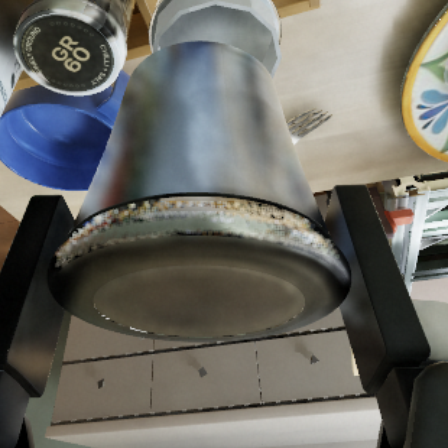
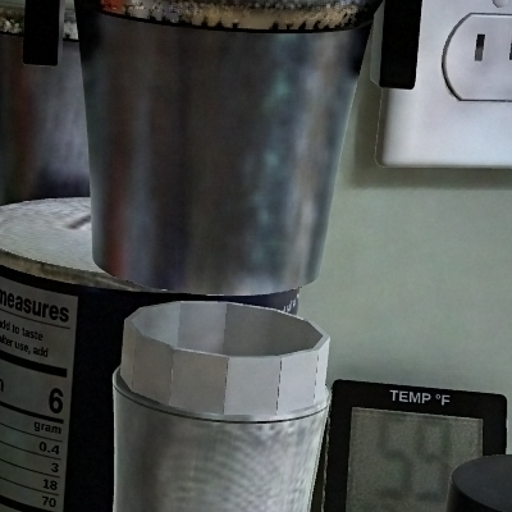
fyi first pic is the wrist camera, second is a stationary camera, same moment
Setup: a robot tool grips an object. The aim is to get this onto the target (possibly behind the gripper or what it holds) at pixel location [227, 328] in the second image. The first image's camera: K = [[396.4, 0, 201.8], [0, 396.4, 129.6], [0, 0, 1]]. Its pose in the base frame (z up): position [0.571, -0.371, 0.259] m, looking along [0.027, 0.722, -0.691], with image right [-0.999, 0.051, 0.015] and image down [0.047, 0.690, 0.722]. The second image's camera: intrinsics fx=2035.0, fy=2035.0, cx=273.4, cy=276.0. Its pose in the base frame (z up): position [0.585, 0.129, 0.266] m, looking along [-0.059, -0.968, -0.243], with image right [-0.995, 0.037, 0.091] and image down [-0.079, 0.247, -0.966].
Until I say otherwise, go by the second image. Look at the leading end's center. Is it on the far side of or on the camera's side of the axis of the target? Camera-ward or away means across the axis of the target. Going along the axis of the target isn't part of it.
Camera's side
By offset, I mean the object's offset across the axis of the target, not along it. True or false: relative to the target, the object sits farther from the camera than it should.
False
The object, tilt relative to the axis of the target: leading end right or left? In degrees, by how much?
1 degree right
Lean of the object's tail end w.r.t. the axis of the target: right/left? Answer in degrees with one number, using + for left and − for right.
+1
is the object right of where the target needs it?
no
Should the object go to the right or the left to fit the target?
It should go to the right.
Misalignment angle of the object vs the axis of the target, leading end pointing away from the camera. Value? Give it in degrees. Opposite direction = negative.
+2
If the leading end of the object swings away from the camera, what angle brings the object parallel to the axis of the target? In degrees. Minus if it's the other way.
-2
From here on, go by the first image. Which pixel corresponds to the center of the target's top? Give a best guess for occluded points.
(216, 60)
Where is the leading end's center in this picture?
(200, 102)
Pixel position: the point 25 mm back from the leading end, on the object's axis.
(200, 165)
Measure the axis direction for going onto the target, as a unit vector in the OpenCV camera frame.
[-0.02, -0.72, 0.69]
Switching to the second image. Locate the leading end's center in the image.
(206, 263)
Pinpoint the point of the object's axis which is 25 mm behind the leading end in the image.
(214, 146)
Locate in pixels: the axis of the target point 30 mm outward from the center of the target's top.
(239, 191)
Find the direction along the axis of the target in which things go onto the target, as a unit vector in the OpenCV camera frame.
[-0.09, 0.97, 0.24]
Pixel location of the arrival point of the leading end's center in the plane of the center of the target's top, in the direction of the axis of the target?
(201, 332)
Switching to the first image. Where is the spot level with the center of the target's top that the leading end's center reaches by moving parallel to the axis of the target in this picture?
(200, 73)
